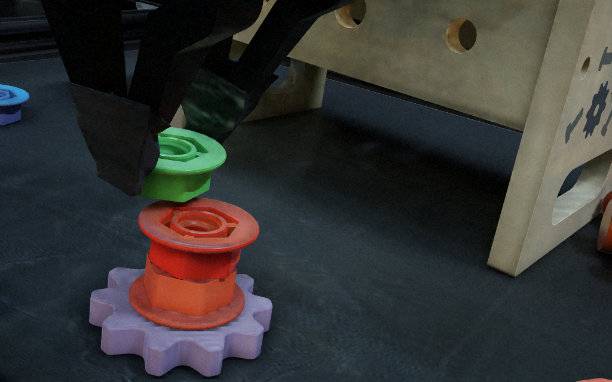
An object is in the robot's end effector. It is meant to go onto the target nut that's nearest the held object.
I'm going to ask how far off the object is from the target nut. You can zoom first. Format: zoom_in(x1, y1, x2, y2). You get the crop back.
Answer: zoom_in(20, 40, 330, 350)
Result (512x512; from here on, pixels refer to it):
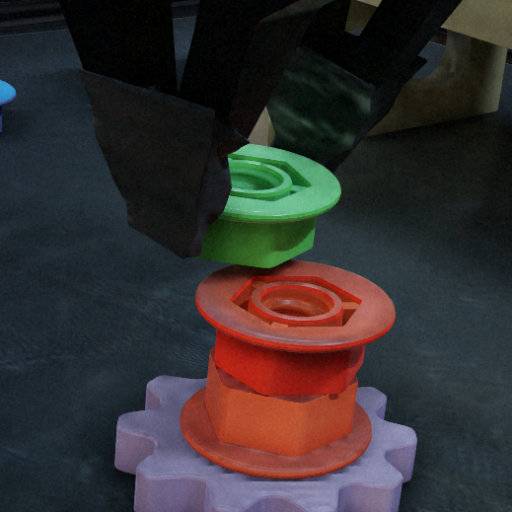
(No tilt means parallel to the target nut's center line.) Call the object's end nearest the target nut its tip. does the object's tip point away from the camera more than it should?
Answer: yes
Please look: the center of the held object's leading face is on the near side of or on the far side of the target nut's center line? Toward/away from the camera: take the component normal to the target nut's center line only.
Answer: Far side
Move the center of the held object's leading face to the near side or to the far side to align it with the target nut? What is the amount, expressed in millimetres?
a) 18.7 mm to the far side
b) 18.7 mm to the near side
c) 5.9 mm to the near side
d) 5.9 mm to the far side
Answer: b
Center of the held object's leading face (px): [241, 237]
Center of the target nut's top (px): [297, 297]
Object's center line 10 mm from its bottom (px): [246, 188]
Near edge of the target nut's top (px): [295, 342]
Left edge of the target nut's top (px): [195, 287]
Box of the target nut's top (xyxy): [196, 257, 395, 343]
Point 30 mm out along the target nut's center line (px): [316, 133]
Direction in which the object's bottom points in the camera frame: [-0.17, 0.90, 0.40]
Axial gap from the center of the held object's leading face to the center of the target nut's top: 2.5 mm
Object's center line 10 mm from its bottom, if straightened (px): [245, 187]
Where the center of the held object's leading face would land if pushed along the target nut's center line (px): [240, 249]
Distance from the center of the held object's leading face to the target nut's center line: 21.8 mm
